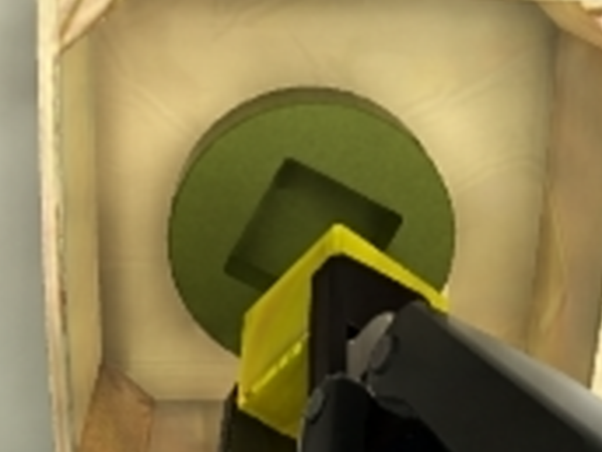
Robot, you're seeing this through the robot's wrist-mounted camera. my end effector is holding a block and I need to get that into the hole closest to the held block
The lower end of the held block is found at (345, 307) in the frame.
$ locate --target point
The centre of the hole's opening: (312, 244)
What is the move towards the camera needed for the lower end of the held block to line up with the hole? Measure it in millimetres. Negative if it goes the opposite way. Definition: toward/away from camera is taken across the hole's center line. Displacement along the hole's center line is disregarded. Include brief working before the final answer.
Leading end at (345, 307), hole at (312, 244)
Gap along the axis ≈ 55.2 mm
Pushed straight in, it lands at (324, 222)
Its miss has a component of 18.9 px nearer to the camera
Scale that way ≈ 3.77 px/mm
Offset = 18.9 / 3.77 = 5.0 mm
Final answer: -5.0
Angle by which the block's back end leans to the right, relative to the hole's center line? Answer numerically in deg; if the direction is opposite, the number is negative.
-7
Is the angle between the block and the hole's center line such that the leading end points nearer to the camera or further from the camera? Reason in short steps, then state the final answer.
If it were straight, the block would be seen about 23° from end-on
It's seen about 37° from end-on
Its back end leans 37 - 23 = 14° further from the camera, so its leading end points nearer to the camera
Final answer: Nearer
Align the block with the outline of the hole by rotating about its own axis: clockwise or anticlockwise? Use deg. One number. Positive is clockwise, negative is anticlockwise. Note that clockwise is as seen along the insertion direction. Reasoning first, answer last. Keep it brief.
Across its leading end, its midline runs from (288, 268) to (400, 344)
Matched to the hole, that would run from (280, 277) to (407, 336)
So it's rolled about 10° clockwise
Final answer: -10
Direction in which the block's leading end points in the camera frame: [-0.01, -0.58, 0.82]
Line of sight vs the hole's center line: 20 degrees
